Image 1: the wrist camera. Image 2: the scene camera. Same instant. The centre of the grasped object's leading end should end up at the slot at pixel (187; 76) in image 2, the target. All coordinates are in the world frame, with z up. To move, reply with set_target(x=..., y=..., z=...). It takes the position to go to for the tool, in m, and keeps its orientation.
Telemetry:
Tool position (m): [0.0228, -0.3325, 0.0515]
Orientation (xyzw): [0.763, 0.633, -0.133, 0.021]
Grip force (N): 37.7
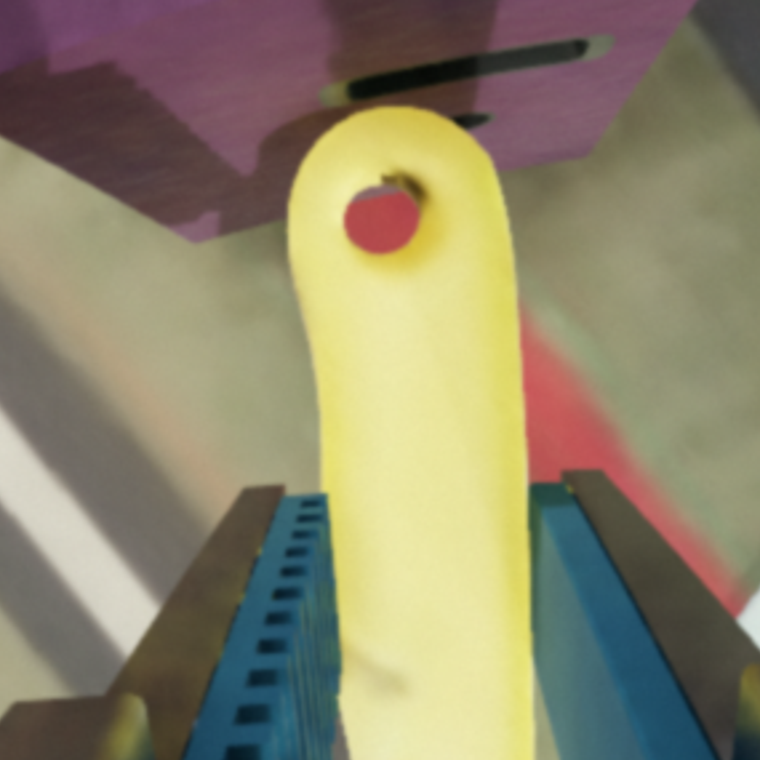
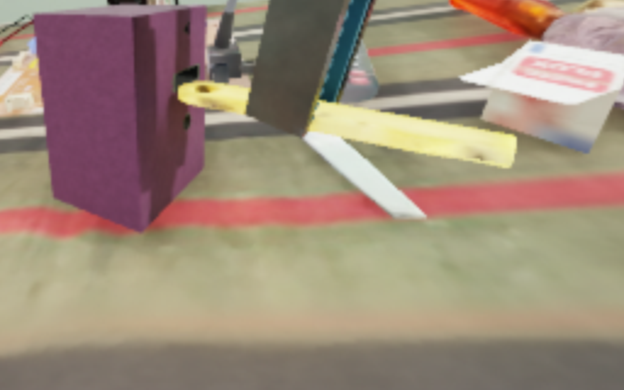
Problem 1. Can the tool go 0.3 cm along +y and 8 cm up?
set_target(x=0.0228, y=-0.3295, z=0.1315)
